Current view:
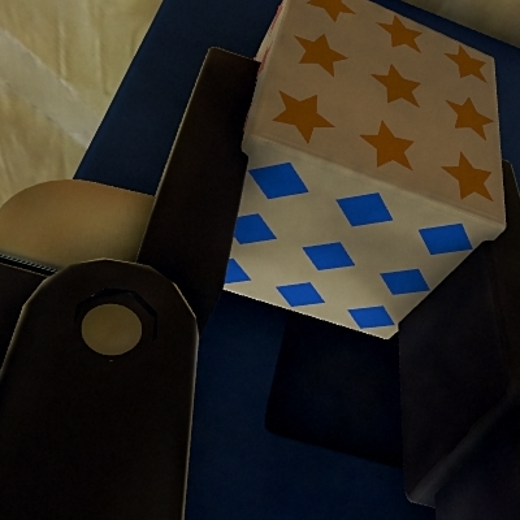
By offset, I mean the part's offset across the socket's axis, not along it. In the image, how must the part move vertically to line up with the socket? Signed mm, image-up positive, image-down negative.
-13.6 mm
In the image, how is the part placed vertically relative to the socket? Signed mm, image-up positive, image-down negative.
+13.6 mm
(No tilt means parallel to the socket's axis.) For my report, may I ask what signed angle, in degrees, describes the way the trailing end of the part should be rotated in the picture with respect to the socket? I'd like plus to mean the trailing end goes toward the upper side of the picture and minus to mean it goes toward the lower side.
-7°
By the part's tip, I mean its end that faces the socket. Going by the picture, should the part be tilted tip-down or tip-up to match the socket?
tip-up
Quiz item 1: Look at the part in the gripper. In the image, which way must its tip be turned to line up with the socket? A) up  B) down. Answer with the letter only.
A
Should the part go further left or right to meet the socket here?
right
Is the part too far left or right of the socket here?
left
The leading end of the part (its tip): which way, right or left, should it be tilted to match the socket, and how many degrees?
Right, 5°
